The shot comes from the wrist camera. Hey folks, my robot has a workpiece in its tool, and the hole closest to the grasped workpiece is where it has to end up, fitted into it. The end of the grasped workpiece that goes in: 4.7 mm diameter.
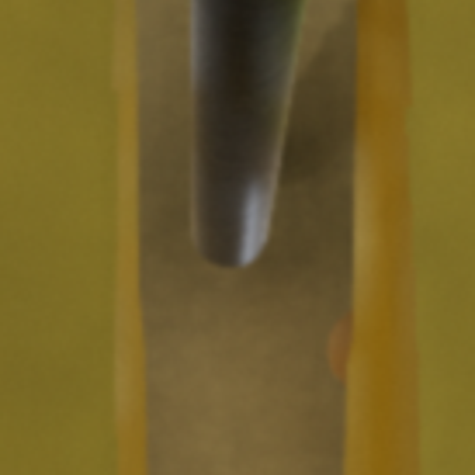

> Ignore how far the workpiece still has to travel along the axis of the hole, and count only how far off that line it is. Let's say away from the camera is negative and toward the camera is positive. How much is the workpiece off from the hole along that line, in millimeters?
-9 mm
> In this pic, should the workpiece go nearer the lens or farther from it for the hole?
Nearer
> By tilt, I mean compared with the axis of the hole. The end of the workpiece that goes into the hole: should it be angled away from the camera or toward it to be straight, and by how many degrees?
Toward the camera, 4°
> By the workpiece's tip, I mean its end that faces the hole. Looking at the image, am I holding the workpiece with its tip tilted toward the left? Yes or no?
Yes
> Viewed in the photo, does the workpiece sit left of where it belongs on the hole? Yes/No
Yes
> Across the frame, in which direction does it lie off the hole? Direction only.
left
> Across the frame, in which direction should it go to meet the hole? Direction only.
right
